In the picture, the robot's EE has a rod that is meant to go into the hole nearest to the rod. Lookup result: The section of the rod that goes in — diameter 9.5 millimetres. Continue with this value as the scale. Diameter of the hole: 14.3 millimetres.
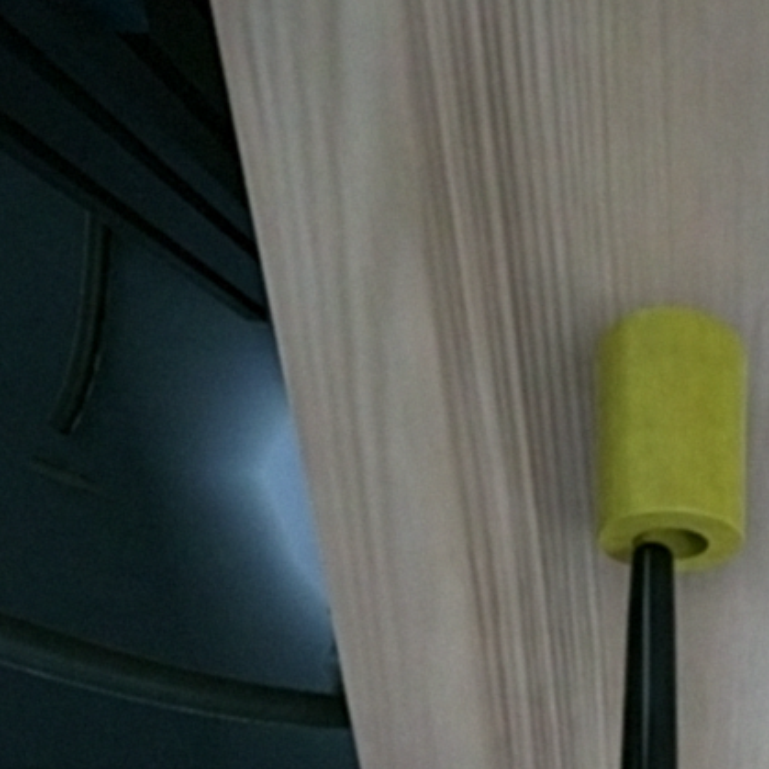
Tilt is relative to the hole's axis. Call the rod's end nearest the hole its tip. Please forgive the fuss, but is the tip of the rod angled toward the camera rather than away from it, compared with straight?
No

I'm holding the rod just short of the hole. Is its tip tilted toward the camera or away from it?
Away from the camera.

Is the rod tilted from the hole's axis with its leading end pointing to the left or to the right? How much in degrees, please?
right, 1°
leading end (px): (652, 545)
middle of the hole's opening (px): (670, 544)
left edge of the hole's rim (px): (631, 543)
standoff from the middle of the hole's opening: 0.3 mm
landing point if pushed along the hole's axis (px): (652, 544)
